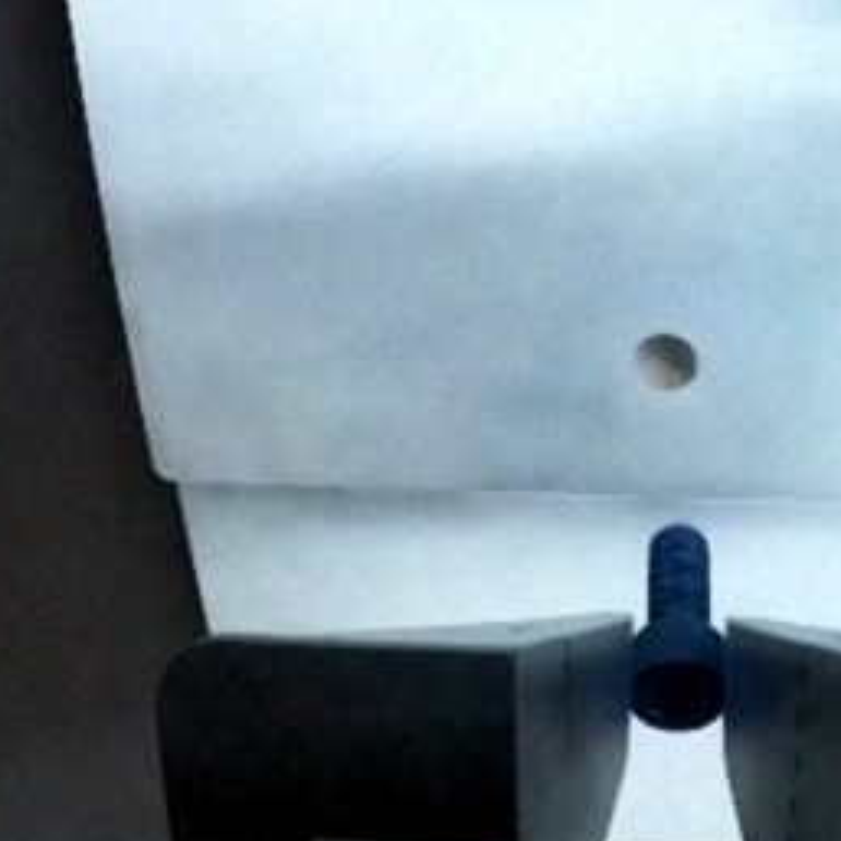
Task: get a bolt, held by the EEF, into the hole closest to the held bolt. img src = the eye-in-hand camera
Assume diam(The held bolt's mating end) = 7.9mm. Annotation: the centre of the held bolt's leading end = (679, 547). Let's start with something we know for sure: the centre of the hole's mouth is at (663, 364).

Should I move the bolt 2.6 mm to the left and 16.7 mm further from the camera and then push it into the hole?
No. That move goes the wrong way. Shift the bolt 2.6 mm to the left and 16.7 mm nearer to the camera. Then guide it straight in.
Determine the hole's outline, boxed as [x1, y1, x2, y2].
[630, 335, 697, 391]
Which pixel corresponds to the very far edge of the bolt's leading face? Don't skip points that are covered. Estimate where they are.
(678, 571)
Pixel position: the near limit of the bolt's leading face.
(679, 524)
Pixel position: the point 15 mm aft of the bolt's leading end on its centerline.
(678, 624)
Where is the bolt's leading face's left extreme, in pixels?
(648, 547)
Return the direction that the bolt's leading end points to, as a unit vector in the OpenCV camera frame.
[0.03, -0.61, 0.80]
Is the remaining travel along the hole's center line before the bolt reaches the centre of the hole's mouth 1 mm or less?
No
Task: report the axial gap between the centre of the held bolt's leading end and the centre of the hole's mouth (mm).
18.4
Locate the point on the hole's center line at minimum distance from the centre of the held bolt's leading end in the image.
(661, 445)
